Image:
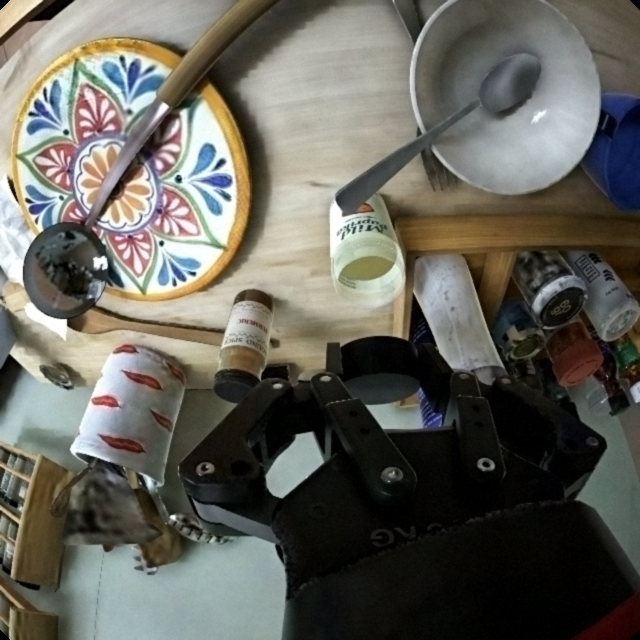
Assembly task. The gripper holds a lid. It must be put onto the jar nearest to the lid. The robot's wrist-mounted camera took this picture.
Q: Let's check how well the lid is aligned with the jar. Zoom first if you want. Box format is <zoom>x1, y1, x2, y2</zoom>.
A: <zoom>230, 220, 440, 430</zoom>
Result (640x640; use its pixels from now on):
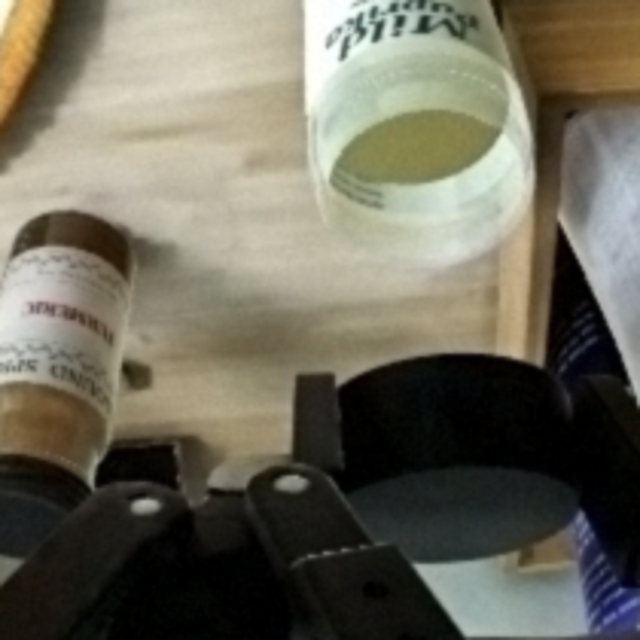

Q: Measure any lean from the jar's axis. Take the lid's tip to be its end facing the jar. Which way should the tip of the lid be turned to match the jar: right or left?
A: Left

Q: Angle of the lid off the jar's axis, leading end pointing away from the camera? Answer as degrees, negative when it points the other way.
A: -7

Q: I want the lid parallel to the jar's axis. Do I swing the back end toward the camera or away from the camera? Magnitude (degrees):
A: 7° toward

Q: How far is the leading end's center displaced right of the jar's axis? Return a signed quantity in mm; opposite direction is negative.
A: -3

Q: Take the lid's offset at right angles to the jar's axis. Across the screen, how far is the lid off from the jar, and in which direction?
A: 3 mm to the left

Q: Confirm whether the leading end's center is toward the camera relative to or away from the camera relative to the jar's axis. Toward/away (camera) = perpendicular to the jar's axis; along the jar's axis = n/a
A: away

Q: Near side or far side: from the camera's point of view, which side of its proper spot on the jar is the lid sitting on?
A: Far side
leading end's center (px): [443, 419]
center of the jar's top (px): [427, 192]
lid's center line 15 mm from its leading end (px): [449, 491]
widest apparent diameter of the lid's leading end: 255 px
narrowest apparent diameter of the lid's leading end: 118 px
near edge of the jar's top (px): [413, 103]
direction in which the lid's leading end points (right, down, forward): [0.02, -0.82, 0.57]
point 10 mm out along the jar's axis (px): [432, 226]
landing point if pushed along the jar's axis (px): [426, 279]
